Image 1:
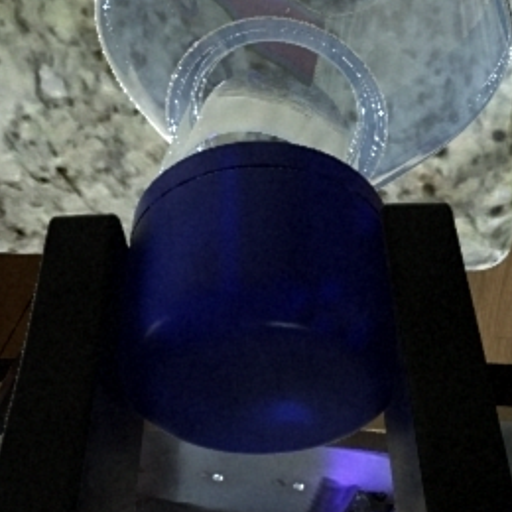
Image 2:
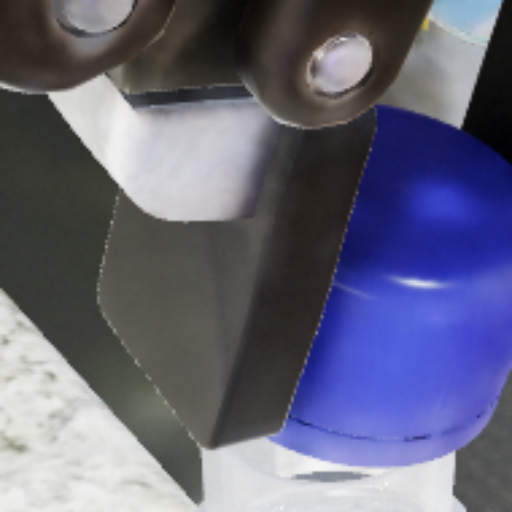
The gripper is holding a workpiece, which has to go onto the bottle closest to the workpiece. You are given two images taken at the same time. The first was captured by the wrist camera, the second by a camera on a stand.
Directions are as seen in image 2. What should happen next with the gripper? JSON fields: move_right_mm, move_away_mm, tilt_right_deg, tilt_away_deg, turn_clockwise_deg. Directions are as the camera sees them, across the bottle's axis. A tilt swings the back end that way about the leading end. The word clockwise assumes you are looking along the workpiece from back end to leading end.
{"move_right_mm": -1.8, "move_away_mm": -0.9, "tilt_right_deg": -12, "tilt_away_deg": 4, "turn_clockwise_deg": 0}
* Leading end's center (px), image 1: (261, 238)
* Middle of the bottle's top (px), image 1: (253, 208)
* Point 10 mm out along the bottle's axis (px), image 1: (239, 256)
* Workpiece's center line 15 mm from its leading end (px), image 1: (262, 340)
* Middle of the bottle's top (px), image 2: (330, 409)
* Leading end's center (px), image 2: (349, 357)
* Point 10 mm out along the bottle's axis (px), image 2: (330, 332)
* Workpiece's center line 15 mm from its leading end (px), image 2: (385, 244)
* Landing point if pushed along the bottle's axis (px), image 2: (349, 403)
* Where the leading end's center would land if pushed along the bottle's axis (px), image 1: (268, 209)
